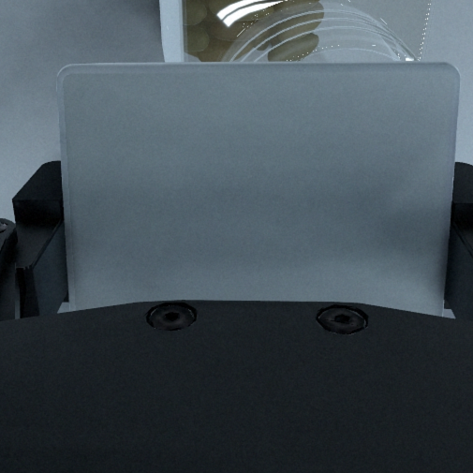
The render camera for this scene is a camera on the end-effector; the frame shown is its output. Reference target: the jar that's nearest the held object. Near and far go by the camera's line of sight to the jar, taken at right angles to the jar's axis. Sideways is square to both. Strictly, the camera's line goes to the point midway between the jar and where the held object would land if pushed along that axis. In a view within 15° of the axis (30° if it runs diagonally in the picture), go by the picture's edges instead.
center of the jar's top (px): (331, 147)
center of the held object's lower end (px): (254, 219)
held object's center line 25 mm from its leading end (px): (252, 258)
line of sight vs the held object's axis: 14 degrees
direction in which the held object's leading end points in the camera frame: [0.07, -0.23, 0.97]
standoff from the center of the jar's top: 16.6 mm
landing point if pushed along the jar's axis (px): (239, 171)
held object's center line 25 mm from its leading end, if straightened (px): (282, 314)

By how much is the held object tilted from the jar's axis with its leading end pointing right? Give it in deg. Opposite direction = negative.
1

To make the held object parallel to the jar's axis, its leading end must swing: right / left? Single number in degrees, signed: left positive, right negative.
1

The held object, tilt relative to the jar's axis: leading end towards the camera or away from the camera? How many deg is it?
away, 26 degrees

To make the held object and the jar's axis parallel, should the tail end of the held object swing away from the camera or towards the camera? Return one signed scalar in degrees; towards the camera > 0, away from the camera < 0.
-26
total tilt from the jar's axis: 26 degrees
